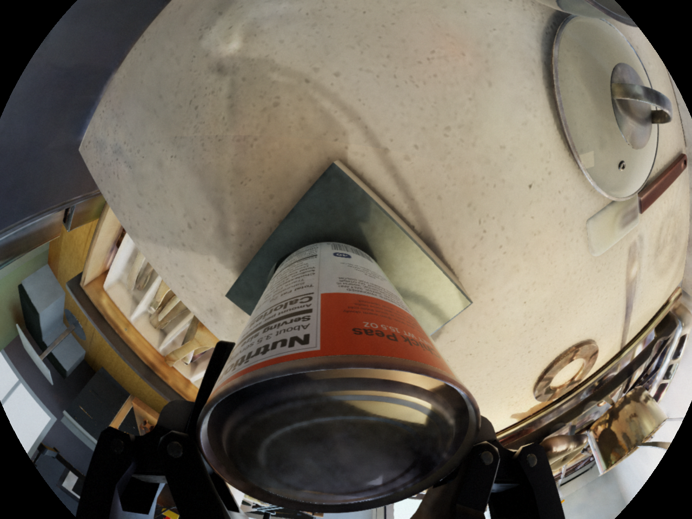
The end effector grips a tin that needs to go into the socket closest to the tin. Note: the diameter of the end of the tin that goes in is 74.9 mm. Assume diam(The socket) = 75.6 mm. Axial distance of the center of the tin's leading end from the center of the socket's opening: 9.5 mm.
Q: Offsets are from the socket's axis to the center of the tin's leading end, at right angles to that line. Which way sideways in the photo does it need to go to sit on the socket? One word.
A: left

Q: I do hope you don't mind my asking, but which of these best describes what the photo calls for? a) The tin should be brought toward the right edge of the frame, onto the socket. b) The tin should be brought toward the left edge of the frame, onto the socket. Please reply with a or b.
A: b

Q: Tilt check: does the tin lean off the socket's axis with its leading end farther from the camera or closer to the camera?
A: Farther

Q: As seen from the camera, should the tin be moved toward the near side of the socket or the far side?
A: far

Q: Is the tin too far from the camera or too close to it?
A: Too close to the camera, by 7.4 mm.

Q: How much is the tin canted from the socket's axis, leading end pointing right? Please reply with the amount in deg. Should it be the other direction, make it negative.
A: -6

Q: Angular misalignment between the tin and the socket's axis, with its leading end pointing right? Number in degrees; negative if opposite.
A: -6

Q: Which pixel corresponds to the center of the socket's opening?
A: (319, 299)

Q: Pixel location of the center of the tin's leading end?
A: (329, 300)

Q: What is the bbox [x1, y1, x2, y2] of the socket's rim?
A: [266, 246, 377, 341]

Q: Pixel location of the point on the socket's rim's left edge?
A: (266, 285)

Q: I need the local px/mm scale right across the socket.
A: 1.5

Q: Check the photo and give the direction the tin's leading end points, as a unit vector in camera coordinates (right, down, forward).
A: [-0.09, -0.25, 0.96]

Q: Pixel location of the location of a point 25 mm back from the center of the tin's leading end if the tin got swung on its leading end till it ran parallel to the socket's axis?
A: (323, 326)

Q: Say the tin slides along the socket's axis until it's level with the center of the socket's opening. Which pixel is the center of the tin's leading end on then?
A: (331, 292)
